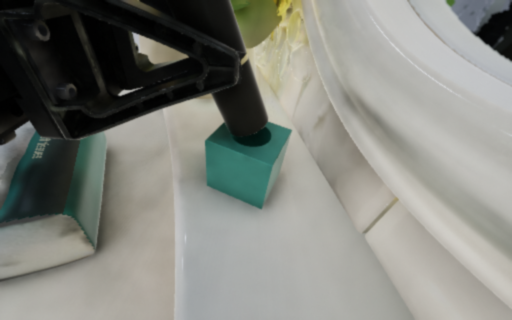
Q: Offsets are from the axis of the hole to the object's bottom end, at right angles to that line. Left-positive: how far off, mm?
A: 2.0 mm
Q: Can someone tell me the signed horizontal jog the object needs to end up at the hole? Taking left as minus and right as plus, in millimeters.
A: +2.0 mm
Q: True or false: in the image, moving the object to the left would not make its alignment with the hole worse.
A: False
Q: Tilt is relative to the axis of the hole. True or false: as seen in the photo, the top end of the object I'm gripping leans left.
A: True
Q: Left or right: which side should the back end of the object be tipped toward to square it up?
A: Right
